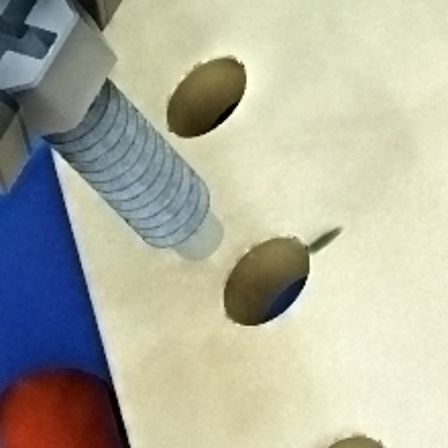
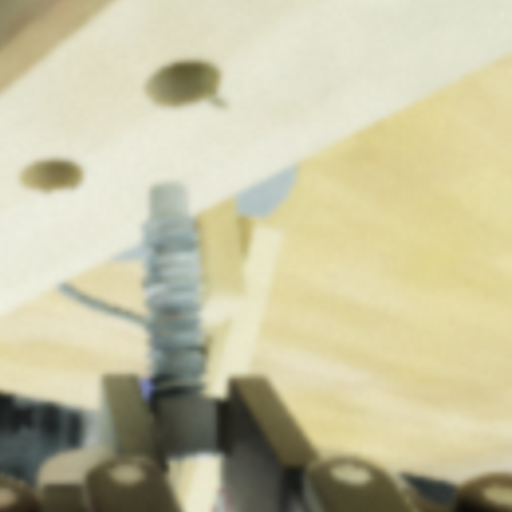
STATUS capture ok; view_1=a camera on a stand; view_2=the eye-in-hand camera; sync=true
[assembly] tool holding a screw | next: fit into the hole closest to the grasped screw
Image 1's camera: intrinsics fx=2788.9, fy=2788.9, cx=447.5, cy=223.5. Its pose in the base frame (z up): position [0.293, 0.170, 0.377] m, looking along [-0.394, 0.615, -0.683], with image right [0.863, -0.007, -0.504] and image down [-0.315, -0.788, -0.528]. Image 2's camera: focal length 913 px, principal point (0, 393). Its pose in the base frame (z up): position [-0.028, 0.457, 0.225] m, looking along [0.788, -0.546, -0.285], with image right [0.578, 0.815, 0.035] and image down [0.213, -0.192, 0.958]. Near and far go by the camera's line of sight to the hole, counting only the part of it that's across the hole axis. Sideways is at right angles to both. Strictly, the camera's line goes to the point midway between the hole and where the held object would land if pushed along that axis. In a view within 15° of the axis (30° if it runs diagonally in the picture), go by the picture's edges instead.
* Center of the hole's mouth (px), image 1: (265, 280)
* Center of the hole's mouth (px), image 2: (183, 85)
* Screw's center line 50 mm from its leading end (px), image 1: (9, 38)
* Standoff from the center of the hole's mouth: 18.5 mm
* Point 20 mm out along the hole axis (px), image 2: (193, 179)
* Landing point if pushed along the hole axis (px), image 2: (159, 102)
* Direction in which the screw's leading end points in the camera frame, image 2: [-0.03, -0.99, 0.12]
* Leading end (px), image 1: (201, 239)
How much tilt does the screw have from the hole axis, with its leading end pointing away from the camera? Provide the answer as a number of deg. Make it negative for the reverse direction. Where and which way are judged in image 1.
9
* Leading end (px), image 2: (167, 187)
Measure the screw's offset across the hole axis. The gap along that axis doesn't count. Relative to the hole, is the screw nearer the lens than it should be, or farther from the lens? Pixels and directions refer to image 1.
Nearer
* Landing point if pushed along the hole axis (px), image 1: (277, 310)
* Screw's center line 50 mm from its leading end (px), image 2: (181, 451)
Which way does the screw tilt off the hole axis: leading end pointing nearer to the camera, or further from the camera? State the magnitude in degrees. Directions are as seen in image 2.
Nearer, 9 deg
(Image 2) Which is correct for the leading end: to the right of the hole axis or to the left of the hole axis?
Left
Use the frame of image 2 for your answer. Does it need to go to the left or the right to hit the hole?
right
